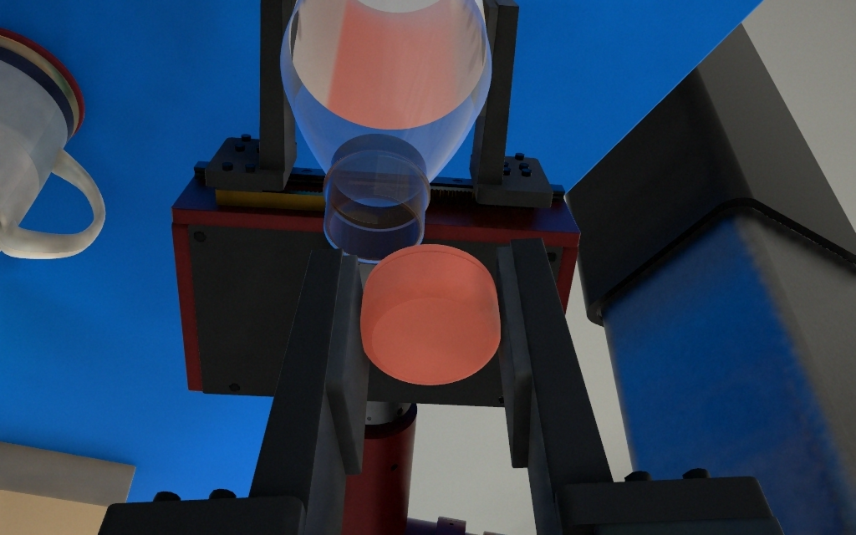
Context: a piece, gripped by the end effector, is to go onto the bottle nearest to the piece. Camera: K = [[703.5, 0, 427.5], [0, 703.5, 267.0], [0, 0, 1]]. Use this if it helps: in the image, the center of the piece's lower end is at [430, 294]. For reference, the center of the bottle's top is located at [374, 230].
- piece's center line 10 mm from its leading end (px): [430, 325]
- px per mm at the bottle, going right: 4.0
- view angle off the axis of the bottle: 46°
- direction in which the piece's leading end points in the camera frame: [0.00, -0.63, 0.78]
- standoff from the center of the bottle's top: 24 mm
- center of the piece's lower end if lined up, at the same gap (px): [368, 307]
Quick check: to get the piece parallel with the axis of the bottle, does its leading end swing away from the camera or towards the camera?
towards
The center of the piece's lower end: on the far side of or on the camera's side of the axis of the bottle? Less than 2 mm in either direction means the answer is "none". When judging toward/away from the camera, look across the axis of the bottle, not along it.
camera's side
